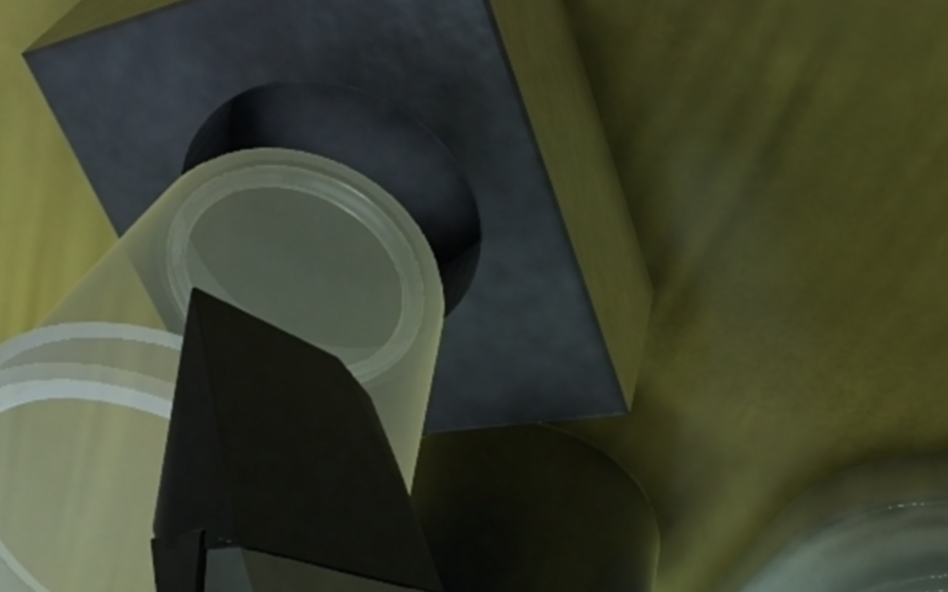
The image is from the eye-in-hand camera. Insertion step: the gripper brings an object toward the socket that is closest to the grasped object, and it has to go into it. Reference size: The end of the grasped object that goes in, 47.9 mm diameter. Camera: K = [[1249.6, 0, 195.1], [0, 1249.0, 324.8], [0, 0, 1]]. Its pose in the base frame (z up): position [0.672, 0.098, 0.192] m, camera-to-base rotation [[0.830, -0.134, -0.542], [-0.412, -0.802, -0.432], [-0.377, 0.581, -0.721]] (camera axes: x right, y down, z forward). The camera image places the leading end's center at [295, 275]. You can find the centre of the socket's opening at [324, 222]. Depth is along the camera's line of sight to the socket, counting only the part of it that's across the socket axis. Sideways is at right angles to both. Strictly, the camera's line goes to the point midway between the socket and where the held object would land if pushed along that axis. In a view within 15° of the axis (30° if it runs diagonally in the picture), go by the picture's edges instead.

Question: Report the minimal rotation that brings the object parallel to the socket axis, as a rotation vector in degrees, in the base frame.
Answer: [-1, -1, 0]
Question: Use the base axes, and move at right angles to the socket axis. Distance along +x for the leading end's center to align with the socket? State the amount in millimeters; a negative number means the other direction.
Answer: -2
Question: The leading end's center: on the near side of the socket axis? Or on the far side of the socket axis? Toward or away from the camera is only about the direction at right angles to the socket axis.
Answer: Near side
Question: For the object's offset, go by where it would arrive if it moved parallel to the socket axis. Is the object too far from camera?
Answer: No
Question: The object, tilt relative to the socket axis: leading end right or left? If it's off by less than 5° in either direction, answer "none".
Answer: none
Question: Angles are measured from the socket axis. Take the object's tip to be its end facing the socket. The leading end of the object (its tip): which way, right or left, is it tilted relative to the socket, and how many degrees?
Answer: Left, 2°
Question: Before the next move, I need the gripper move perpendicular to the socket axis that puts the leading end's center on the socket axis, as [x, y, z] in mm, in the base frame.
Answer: [-1.8, -1.4, 0.0]
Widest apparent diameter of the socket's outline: 313 px
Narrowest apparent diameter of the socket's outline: 253 px
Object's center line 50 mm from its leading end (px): [167, 521]
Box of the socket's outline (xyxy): [181, 79, 481, 347]
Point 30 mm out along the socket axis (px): [259, 335]
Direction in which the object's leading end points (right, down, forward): [0.35, -0.60, 0.72]
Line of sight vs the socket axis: 37°
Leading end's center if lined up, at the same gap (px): [288, 285]
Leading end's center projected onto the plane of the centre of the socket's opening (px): [331, 212]
